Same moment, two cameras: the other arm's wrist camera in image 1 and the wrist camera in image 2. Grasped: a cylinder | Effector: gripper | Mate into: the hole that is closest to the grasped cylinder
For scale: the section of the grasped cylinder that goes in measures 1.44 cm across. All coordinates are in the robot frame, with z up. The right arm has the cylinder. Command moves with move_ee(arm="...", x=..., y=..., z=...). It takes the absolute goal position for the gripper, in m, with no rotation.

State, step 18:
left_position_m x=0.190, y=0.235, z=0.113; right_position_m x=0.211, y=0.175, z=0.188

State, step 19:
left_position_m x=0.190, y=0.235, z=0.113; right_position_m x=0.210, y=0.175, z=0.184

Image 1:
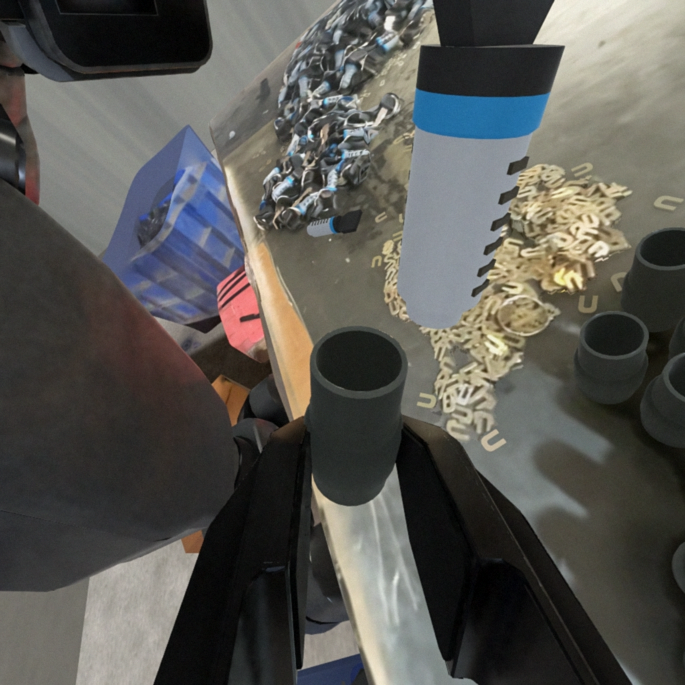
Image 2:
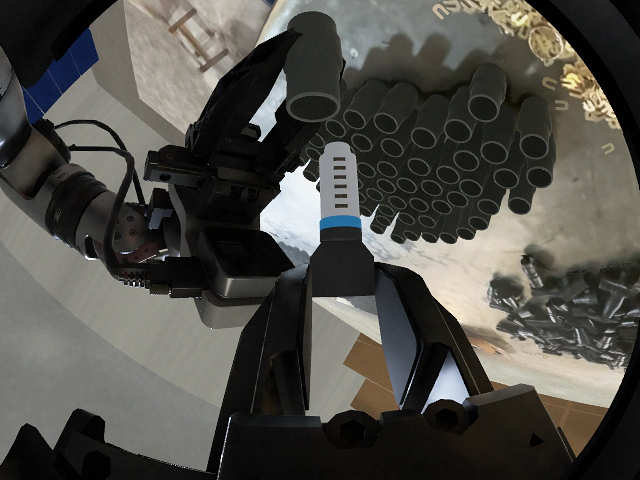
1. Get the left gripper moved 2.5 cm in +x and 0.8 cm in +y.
move_ee(arm="left", x=0.215, y=0.243, z=0.113)
